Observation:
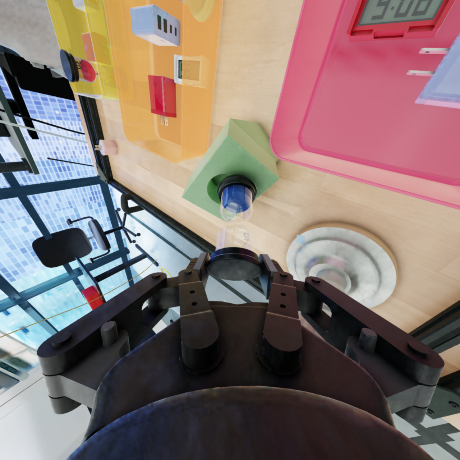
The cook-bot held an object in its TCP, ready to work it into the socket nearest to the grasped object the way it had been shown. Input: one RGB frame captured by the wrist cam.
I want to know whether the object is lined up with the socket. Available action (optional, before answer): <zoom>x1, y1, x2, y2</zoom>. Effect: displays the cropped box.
<zoom>150, 120, 330, 300</zoom>
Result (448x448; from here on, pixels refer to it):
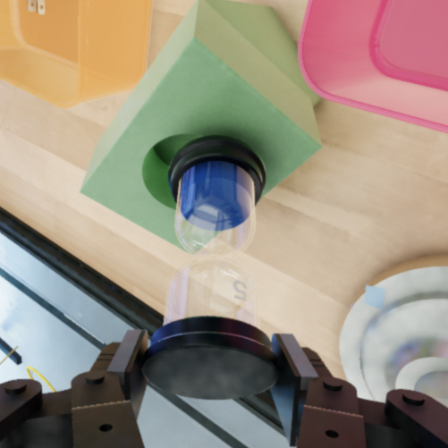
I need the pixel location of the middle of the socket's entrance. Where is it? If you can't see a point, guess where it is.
(189,176)
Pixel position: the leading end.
(216,174)
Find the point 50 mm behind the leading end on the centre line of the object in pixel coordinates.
(213,256)
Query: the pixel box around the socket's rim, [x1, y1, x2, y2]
[142, 133, 237, 212]
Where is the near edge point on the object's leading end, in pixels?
(220,133)
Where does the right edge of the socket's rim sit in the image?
(236,179)
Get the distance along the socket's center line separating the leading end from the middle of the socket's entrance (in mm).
8.5 mm
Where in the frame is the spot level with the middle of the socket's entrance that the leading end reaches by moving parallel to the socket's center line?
(217,164)
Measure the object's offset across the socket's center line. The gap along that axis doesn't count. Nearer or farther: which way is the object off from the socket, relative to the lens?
Nearer
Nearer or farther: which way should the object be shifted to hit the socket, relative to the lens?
Farther
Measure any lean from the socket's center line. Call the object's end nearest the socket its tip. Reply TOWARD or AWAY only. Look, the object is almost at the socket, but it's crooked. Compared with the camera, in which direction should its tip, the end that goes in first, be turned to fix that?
AWAY
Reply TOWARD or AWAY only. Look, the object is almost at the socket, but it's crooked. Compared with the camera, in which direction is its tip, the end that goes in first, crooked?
TOWARD
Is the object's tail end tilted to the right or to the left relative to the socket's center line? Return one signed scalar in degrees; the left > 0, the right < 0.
0
